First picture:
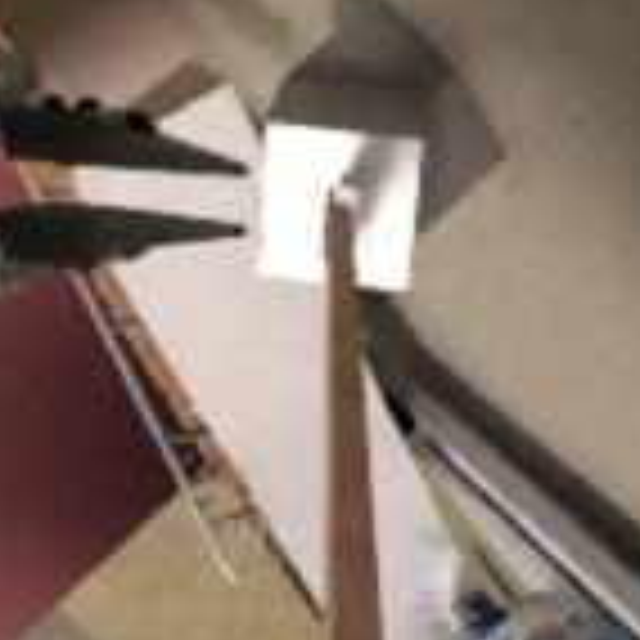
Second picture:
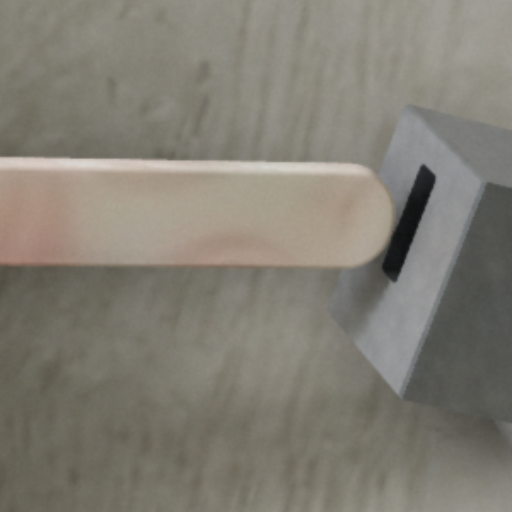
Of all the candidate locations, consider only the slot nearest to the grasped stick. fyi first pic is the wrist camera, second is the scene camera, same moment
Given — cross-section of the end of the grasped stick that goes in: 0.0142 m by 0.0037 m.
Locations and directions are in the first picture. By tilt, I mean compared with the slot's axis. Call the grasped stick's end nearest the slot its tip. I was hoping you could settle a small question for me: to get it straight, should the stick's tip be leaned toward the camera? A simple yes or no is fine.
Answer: Yes
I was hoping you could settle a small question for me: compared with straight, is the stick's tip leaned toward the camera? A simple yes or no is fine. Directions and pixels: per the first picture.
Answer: No
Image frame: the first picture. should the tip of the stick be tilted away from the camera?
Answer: no
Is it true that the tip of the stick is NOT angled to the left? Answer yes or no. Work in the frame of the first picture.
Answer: no
